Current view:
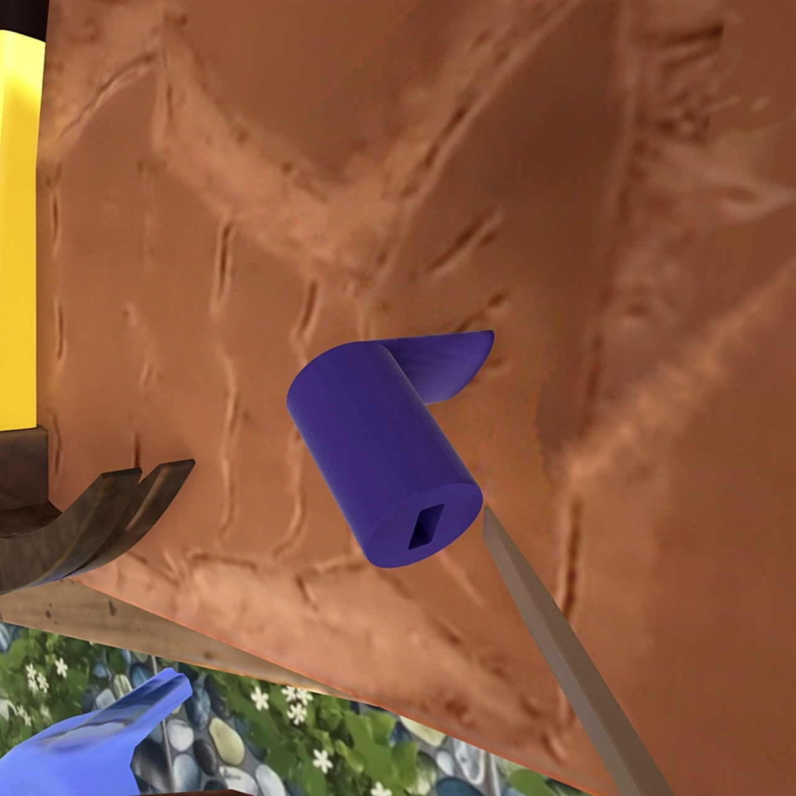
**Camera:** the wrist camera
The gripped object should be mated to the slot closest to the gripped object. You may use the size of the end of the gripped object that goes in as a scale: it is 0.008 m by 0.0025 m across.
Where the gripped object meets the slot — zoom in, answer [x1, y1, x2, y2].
[320, 410, 670, 760]
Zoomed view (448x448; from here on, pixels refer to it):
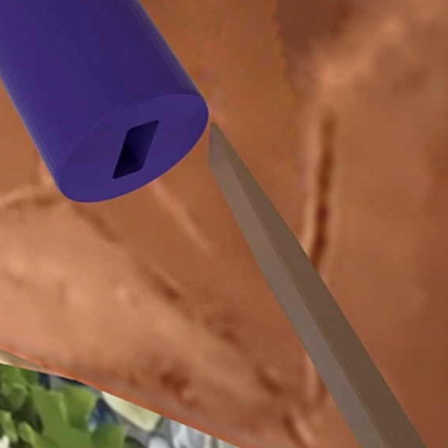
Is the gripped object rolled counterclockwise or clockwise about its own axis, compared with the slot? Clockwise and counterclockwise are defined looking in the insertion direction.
counterclockwise
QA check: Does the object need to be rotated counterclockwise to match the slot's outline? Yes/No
No
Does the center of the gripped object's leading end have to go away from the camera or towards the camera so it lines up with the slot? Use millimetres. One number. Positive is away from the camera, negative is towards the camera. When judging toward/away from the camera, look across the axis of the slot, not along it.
-3.0
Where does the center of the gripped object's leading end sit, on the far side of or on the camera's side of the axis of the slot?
far side
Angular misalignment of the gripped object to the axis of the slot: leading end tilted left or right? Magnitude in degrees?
2° right
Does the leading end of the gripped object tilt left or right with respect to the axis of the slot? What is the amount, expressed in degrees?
2° right
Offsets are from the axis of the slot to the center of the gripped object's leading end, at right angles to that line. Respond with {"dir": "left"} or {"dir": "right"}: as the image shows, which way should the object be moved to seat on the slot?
{"dir": "left"}
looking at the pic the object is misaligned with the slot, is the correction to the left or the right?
to the left
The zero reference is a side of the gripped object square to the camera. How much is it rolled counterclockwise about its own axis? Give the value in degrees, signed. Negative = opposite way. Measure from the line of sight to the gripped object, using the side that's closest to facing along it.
-18
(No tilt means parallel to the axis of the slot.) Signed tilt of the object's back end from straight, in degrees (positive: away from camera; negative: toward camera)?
-4°
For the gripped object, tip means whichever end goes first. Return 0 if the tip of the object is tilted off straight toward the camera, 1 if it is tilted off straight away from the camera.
1
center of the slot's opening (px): [135, 150]
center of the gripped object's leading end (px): [211, 143]
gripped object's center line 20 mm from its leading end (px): [308, 305]
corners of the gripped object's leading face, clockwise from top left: [208, 123], [216, 120], [214, 162], [207, 165]
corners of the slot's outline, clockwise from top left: [128, 128], [160, 118], [141, 169], [111, 180]
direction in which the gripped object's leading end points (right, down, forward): [-0.39, -0.67, 0.63]
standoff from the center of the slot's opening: 2.6 mm
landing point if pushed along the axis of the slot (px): [199, 124]
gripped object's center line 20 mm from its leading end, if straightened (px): [317, 306]
